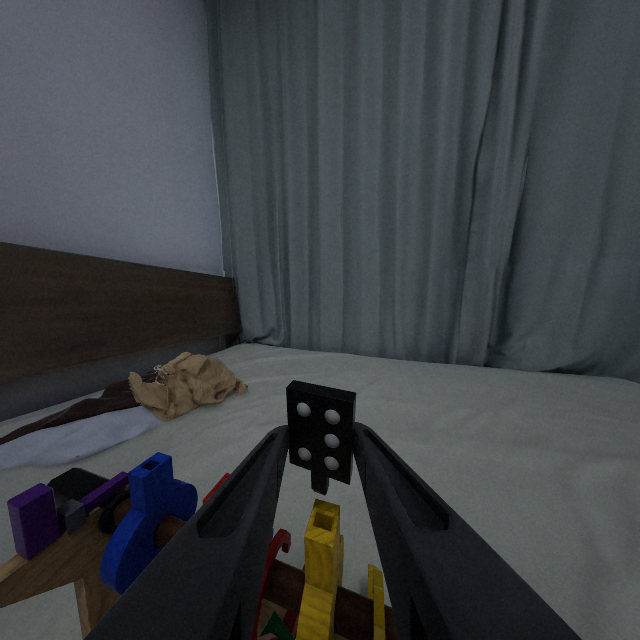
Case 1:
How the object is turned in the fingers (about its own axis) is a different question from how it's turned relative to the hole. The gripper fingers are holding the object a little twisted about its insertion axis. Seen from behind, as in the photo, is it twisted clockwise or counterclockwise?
Clockwise
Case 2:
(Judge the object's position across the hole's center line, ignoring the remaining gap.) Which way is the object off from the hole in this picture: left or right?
left
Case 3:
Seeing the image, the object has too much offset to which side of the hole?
The left
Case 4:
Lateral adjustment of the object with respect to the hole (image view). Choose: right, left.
Right
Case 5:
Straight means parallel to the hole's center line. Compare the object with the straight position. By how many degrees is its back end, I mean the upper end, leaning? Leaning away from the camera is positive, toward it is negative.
-8°
